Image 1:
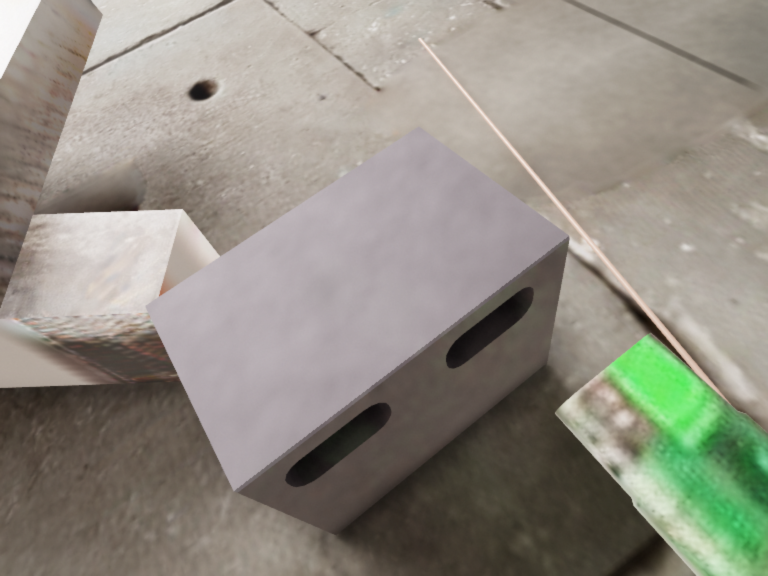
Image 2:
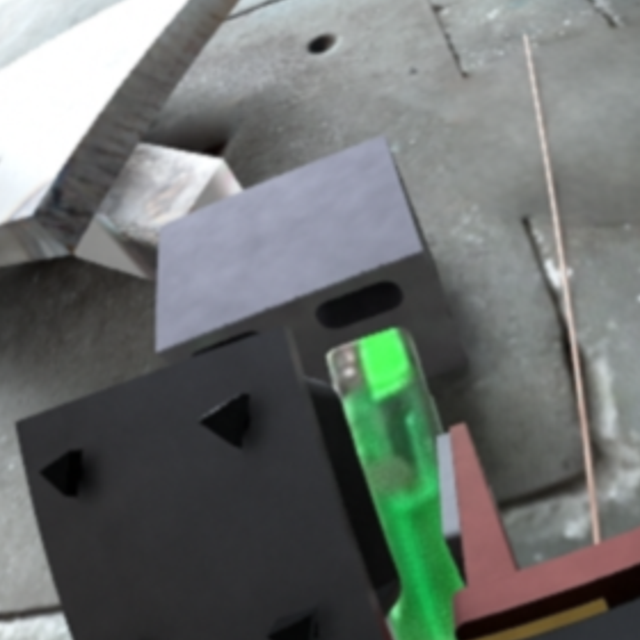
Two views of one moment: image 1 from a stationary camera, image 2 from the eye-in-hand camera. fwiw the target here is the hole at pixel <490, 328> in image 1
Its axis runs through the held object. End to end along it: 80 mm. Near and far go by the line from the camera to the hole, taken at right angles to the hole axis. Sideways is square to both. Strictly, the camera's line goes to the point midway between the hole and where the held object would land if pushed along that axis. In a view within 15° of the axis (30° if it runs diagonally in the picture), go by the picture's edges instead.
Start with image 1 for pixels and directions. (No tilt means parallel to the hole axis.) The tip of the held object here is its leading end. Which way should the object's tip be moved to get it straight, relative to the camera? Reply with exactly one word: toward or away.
away

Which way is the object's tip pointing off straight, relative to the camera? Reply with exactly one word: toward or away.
toward

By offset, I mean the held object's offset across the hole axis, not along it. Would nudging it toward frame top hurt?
Yes

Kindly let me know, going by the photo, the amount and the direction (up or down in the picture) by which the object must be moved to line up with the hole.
Down, 8.5 mm

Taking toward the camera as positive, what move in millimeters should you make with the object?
-13.4 mm

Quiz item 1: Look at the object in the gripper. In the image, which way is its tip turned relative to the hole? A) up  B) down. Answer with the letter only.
A

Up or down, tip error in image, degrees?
Up 3.5°
